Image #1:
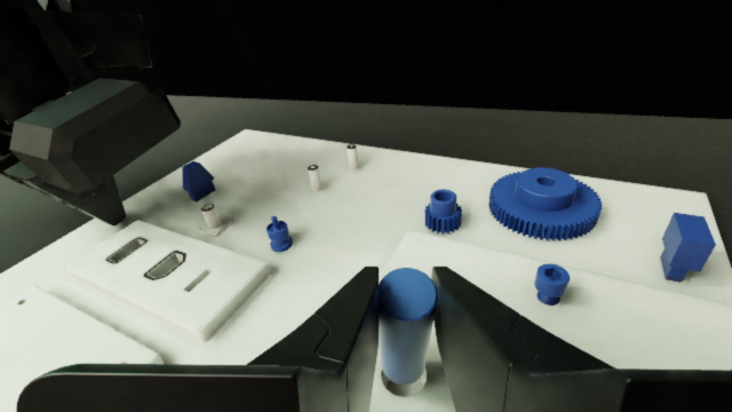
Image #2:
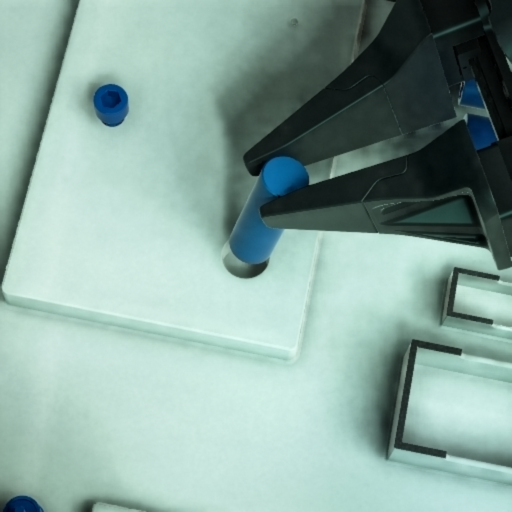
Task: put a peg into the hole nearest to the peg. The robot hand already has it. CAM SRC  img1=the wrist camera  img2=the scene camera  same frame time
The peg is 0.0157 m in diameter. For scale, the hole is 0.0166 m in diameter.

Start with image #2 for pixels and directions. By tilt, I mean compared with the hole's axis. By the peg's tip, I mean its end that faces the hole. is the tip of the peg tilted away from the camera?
no
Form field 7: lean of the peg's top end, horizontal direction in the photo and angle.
Right, 10°
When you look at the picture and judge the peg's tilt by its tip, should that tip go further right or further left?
The tip should go further right.
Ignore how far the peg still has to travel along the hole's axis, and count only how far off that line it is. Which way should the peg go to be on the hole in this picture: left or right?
left
